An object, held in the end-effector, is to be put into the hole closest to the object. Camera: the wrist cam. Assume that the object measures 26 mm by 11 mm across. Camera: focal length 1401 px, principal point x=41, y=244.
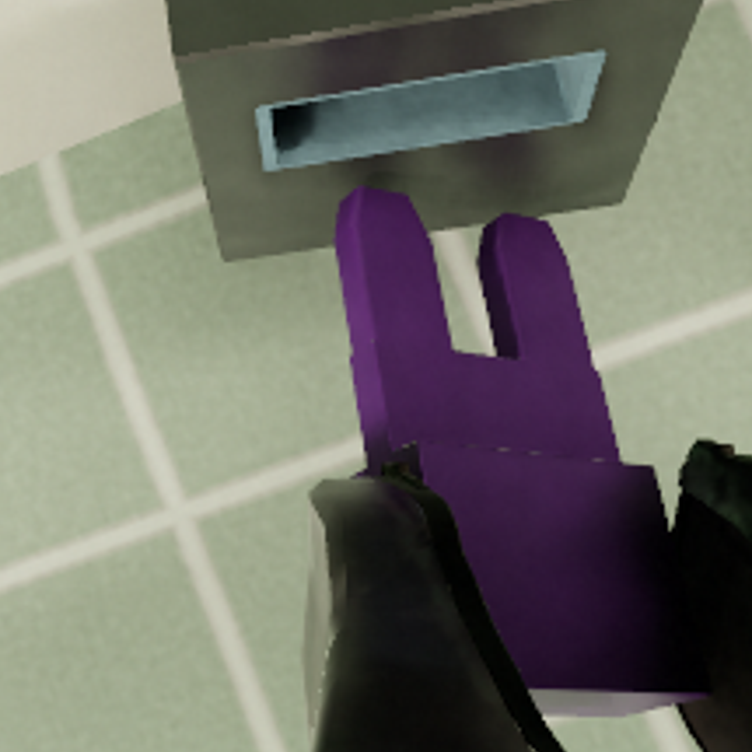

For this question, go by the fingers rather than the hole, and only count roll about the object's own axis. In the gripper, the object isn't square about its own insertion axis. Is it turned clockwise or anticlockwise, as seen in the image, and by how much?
clockwise, 21.3°
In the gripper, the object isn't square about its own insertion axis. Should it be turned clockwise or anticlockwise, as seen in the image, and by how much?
anticlockwise, 21.3°
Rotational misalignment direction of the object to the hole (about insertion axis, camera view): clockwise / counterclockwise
clockwise
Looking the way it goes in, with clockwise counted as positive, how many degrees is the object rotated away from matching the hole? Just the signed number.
+34.7
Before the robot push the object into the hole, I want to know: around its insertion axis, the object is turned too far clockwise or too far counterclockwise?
Too far clockwise
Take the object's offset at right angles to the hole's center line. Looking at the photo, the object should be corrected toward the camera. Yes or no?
Yes
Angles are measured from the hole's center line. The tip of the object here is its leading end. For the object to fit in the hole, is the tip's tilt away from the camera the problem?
Yes
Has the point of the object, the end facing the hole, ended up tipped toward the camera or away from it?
Away from it
